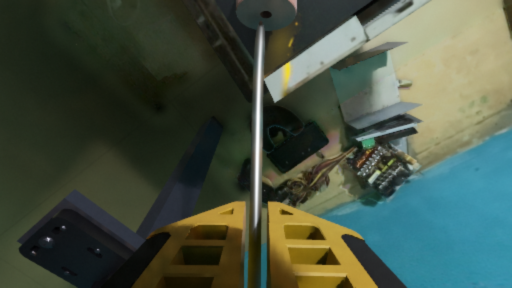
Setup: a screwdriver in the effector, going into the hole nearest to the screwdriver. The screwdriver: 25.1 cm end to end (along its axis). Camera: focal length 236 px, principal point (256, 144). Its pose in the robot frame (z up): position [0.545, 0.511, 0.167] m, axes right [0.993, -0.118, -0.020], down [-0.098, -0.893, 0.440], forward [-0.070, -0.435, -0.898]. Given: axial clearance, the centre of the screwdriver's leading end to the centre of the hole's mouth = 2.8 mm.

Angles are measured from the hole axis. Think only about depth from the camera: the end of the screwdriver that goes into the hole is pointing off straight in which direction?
Away from the camera

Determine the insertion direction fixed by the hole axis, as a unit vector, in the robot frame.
[0.13, 0.85, -0.50]

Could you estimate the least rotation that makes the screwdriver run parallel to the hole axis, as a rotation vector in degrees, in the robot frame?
[12, -2, -1]

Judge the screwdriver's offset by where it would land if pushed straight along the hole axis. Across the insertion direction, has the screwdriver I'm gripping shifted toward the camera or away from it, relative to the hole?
It has shifted away from the camera.

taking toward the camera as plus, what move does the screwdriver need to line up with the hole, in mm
+1.6 mm

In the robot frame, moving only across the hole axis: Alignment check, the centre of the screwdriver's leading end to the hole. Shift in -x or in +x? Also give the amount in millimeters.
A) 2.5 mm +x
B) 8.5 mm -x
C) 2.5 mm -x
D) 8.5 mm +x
A

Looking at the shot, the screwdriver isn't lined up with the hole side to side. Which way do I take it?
Right

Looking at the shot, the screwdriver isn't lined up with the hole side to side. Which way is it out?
Left

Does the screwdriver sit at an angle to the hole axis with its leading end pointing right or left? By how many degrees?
left, 1 deg

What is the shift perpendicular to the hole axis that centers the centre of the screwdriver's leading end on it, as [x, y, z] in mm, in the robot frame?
[2.5, 0.4, 1.4]

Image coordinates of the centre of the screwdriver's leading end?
(260, 21)

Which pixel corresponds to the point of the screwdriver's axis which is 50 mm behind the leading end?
(258, 113)

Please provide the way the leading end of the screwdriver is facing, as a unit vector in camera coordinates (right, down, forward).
[0.03, -0.96, 0.28]

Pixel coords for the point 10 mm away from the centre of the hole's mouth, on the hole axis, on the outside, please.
(265, 34)

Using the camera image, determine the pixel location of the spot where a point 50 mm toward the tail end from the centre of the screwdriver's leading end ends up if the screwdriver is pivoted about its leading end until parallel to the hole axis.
(256, 120)

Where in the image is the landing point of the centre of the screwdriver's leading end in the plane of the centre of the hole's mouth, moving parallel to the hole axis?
(261, 16)

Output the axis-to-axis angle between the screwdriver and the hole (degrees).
12 deg

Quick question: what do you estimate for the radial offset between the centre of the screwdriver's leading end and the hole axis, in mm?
2.8 mm
